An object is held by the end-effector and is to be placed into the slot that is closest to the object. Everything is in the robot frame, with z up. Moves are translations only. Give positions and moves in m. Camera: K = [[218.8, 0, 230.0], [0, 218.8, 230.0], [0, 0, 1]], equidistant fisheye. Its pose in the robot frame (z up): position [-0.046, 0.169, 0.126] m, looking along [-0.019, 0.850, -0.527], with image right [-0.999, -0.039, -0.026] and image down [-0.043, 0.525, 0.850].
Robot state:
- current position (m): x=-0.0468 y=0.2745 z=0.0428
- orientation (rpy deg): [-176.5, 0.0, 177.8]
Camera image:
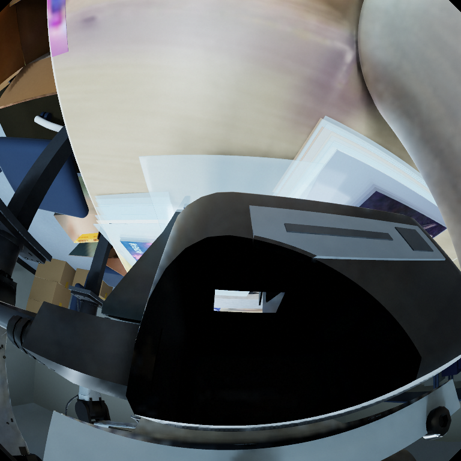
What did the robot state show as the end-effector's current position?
x=-0.0468 y=0.2745 z=0.0428

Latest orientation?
[-176.5, 0.0, 177.8]
